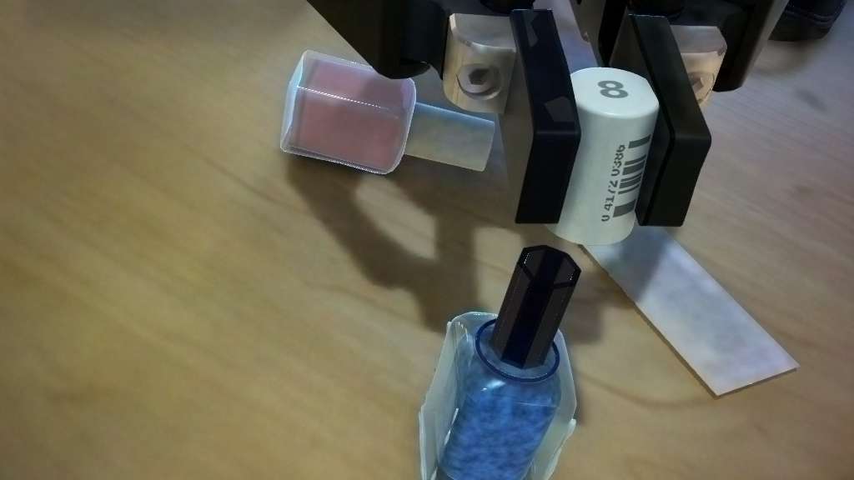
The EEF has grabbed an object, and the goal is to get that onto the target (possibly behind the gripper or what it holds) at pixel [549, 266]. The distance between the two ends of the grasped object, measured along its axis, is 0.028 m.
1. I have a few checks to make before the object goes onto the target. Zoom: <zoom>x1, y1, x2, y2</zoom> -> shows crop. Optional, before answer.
<zoom>420, 0, 790, 370</zoom>
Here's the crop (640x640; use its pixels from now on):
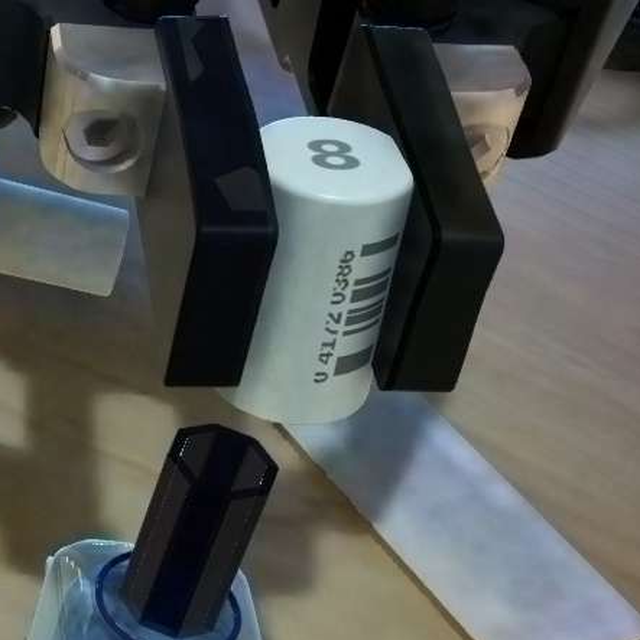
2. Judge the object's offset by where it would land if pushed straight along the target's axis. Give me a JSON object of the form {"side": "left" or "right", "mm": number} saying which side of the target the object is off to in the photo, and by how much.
{"side": "right", "mm": 3.1}
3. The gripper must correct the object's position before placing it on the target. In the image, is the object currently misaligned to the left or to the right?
To the right
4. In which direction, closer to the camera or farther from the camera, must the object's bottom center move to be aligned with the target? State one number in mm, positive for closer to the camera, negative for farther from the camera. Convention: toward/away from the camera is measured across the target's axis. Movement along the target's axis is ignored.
-2.8
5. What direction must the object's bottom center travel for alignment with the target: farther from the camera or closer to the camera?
Farther
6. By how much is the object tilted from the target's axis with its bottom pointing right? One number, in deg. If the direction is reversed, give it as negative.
8
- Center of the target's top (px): (224, 460)
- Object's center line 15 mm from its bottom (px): (310, 261)
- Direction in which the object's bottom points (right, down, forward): [-0.06, 0.79, 0.61]
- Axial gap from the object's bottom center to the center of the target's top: 16.1 mm
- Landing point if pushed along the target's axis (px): (243, 484)
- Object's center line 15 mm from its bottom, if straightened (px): (331, 265)
